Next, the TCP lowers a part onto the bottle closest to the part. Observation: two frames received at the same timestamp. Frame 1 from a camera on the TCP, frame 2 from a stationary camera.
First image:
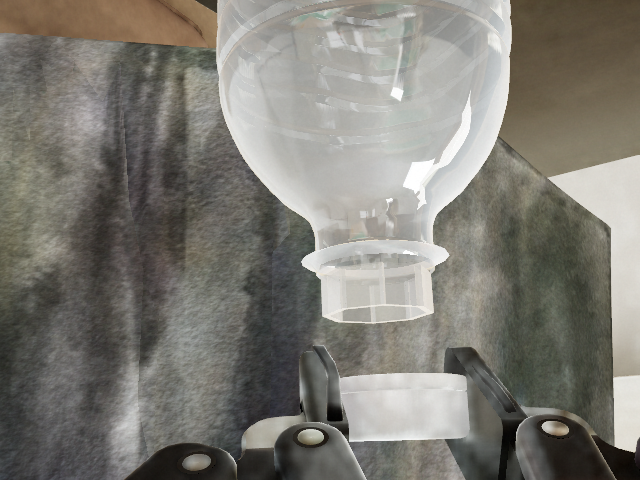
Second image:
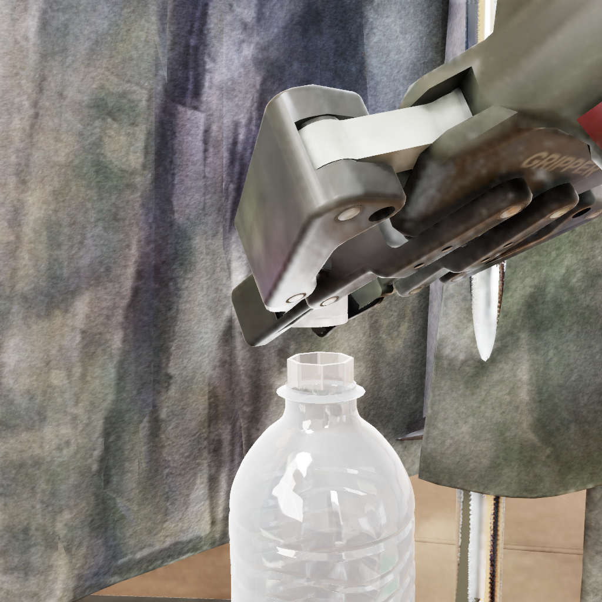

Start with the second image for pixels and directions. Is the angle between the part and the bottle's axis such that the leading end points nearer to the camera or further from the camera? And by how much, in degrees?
nearer, 1°
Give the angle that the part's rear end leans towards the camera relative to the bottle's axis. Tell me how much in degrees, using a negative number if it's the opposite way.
-1
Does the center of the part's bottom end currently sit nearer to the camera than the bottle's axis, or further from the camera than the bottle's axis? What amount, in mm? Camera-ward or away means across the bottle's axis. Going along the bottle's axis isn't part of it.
nearer, 0.3 mm
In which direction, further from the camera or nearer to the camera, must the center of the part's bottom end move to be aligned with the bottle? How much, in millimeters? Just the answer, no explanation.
further, 0.3 mm
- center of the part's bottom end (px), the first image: (396, 379)
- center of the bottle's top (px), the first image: (378, 314)
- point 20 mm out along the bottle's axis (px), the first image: (384, 412)
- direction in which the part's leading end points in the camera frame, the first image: [-0.03, -0.96, 0.27]
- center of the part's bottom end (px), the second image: (306, 321)
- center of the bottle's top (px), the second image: (320, 358)
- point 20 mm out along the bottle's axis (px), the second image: (319, 301)
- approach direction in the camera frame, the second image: [0.01, 0.99, 0.12]
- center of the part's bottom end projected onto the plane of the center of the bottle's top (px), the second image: (307, 358)
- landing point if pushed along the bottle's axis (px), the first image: (392, 316)
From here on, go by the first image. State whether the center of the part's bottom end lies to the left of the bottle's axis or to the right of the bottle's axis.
right
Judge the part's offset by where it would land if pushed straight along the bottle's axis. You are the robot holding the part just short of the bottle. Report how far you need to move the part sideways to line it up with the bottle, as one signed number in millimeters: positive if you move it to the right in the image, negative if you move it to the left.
-2.9 mm
